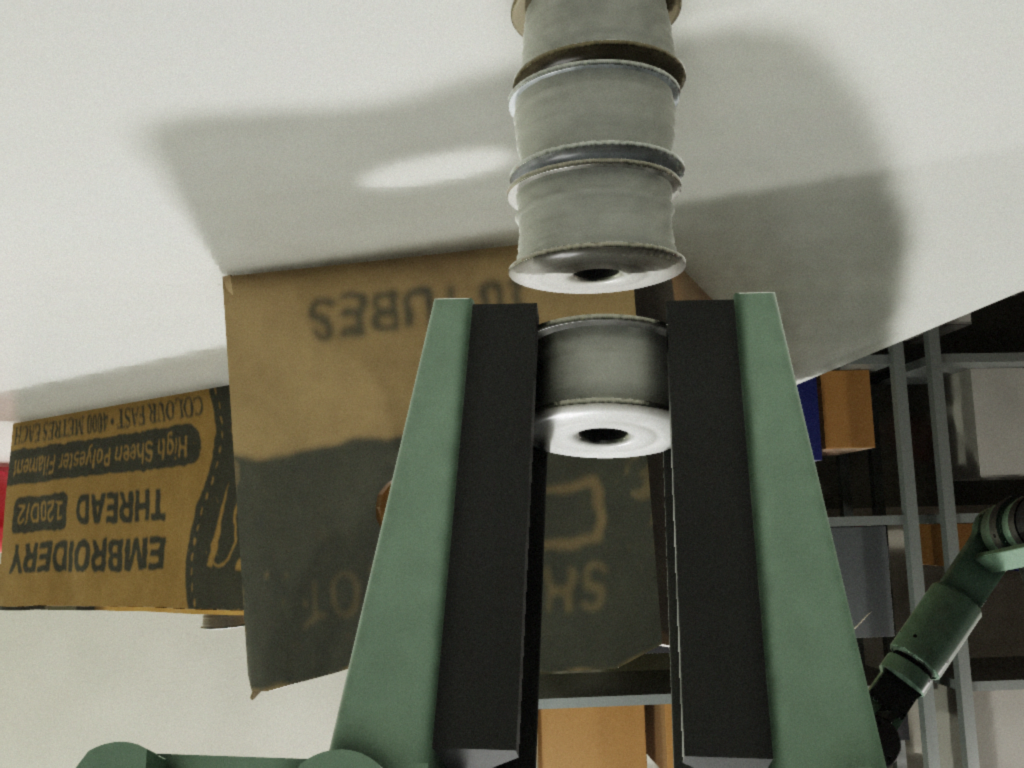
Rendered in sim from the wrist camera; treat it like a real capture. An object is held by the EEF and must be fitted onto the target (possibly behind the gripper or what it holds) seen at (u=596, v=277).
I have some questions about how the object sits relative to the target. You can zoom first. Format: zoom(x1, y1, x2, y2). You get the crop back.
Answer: zoom(460, 200, 790, 530)
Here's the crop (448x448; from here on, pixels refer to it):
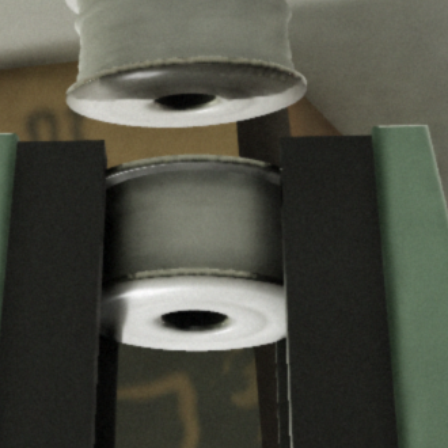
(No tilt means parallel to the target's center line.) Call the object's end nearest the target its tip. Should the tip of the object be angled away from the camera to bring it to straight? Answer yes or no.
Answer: no
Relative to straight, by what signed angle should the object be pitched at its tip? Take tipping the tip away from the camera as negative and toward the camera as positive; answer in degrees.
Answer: +12°
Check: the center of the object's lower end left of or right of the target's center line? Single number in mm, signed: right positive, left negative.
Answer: 0.4
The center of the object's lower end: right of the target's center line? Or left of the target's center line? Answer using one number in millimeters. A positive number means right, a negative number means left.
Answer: 0.4
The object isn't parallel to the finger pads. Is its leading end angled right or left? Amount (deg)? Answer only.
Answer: 0 degrees
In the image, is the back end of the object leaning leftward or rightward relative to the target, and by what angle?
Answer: Leftward, 2°
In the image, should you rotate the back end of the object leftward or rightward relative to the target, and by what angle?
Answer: Rightward, 2°
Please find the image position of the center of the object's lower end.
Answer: (194, 197)
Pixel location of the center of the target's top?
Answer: (185, 104)
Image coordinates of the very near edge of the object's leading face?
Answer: (193, 146)
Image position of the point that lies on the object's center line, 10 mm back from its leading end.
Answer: (194, 302)
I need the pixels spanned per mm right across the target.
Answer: 10.9
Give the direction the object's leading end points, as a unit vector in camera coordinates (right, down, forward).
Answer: [0.03, -0.94, 0.34]
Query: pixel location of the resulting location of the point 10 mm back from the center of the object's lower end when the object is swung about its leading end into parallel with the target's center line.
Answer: (199, 307)
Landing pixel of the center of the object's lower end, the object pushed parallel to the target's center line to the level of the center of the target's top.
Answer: (190, 103)
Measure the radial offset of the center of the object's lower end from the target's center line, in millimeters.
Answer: 0.7
